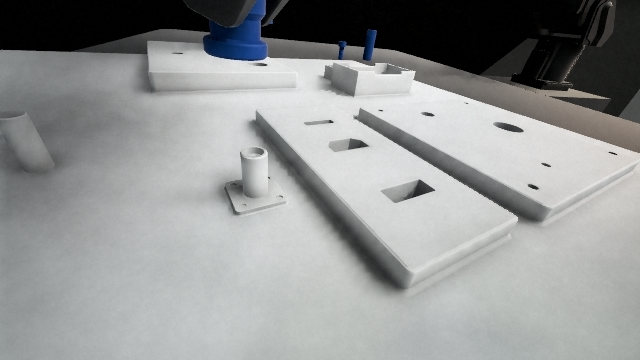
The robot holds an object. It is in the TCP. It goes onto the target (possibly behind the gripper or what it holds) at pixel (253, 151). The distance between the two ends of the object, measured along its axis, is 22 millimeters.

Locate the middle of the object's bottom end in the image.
[236, 55]
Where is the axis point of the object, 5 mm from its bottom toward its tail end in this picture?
[235, 31]
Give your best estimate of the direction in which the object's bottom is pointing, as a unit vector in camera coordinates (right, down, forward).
[-0.13, 0.83, 0.54]
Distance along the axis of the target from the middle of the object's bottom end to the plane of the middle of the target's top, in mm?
27.5 mm
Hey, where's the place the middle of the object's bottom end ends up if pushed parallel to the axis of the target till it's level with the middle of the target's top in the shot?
[243, 155]
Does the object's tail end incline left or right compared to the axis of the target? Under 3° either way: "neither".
neither
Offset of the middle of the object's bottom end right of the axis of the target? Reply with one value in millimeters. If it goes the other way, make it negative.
-3.1
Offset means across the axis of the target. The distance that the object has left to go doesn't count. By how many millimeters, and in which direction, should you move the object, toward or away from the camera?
2.1 mm away from the camera
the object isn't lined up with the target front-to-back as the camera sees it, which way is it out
forward, toward the camera
